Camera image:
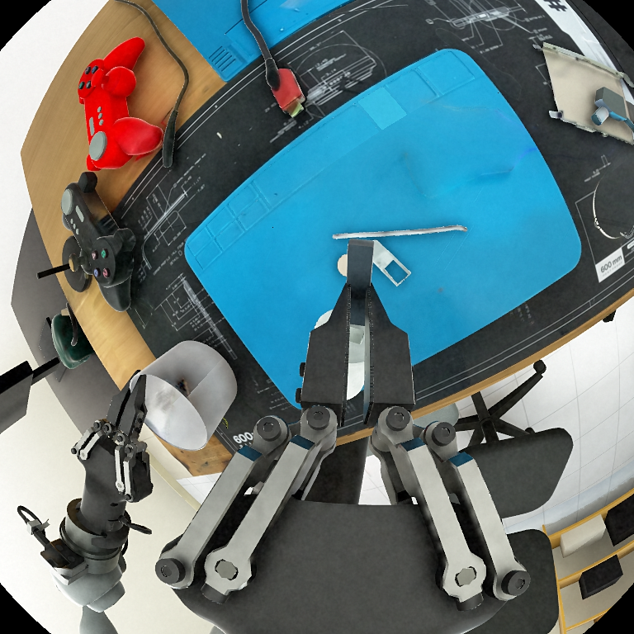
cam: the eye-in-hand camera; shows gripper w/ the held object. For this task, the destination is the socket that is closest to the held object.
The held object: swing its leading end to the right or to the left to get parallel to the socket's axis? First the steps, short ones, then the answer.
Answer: Leading end at (355, 321)
30 mm back along its center line: (358, 278)
If it were straight, that would be at (367, 278)
The difference has a component of 8.5 px to the left
At about 2.38 px/mm, that's 8.5 / 2.38 = 3.6 mm
Its back end leans asin(3.6 / 30) = 7° that way, so its leading end points to the right
Answer: Left

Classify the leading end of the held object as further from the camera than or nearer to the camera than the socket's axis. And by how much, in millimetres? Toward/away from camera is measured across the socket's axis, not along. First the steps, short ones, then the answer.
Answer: Leading end at (355, 321), socket at (348, 333)
Gap along the axis ≈ 6.0 mm
Pushed straight in, it lands at (353, 329)
Its miss has a component of 5.6 px further from the camera
Scale that way ≈ 1.55 px/mm
Offset = 5.6 / 1.55 = 3.6 mm
Answer: Further, 3.6 mm

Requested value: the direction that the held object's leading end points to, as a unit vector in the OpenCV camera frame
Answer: [0.06, 0.61, 0.79]

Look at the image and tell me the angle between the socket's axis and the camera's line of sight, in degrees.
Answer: 37 degrees

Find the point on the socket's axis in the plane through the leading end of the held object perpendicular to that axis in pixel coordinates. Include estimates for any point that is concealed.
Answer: (350, 326)

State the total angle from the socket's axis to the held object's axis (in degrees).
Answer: 7 degrees
